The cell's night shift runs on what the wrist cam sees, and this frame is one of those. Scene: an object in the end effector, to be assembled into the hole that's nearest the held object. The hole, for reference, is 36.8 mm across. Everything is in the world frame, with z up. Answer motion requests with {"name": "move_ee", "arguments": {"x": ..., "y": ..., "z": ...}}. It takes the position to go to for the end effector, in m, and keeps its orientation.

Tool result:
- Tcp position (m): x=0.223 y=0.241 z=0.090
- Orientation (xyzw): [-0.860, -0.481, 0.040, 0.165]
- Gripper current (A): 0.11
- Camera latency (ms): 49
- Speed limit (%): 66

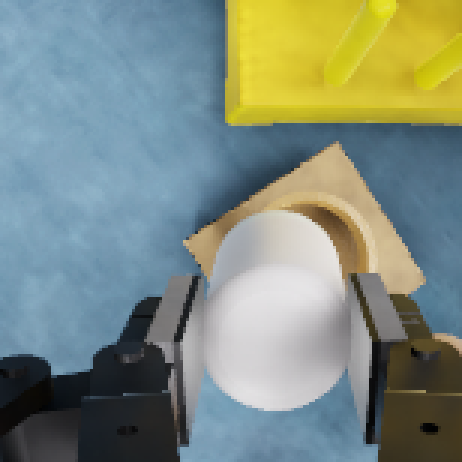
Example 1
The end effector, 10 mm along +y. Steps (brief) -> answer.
Now at x=0.223 y=0.241 z=0.090
Move by x=0.000 y=0.010 z=0.000
x: 0.223 + 0.000 = 0.223
y: 0.241 + 0.010 = 0.251
z: 0.090 + 0.000 = 0.090
So: {"name": "move_ee", "arguments": {"x": 0.223, "y": 0.251, "z": 0.090}}

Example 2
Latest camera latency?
49 ms
